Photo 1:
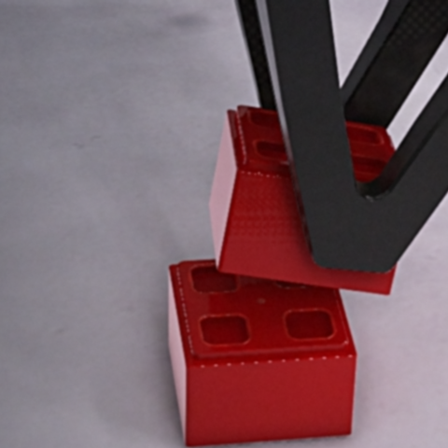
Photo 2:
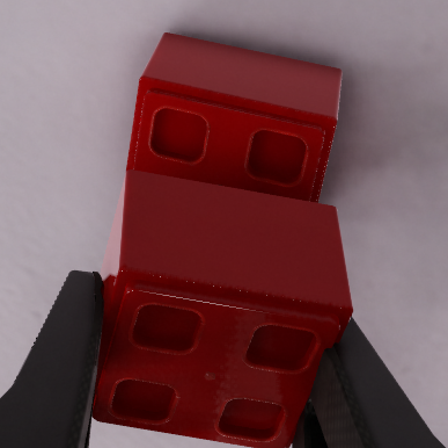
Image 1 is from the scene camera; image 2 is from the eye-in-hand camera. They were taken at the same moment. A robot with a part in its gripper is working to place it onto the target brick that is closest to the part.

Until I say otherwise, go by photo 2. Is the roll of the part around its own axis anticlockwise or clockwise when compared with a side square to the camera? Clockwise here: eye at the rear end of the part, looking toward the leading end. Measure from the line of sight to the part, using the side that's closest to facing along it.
Clockwise
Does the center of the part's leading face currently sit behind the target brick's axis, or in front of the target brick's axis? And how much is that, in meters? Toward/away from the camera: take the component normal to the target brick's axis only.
0.0063 m behind
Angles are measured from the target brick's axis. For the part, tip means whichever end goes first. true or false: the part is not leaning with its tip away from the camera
true
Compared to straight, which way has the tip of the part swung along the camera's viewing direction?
Toward the camera
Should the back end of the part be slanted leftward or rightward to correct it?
It should be slanted leftward.
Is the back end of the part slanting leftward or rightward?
It slants rightward.
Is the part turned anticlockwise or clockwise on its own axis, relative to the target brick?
Clockwise
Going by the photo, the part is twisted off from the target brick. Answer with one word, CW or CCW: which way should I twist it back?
CCW
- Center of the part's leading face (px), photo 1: [296, 248]
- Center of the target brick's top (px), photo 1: [261, 300]
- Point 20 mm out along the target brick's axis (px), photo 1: [264, 211]
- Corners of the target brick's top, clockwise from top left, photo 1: [175, 259], [325, 250], [350, 343], [192, 354]
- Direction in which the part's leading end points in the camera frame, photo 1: [-0.21, 0.90, 0.39]
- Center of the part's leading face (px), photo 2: [207, 261]
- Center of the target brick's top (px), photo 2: [219, 188]
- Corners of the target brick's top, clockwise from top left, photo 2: [143, 89], [327, 129], [291, 284], [120, 242]
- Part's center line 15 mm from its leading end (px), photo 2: [209, 340]
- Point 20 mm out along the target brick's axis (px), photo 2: [198, 259]
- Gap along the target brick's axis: 0.0106 m
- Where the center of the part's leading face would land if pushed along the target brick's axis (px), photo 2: [218, 224]
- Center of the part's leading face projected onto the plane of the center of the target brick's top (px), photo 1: [294, 295]
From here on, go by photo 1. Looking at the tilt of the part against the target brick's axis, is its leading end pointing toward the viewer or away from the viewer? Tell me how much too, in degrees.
13° toward
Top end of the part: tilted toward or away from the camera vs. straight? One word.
away
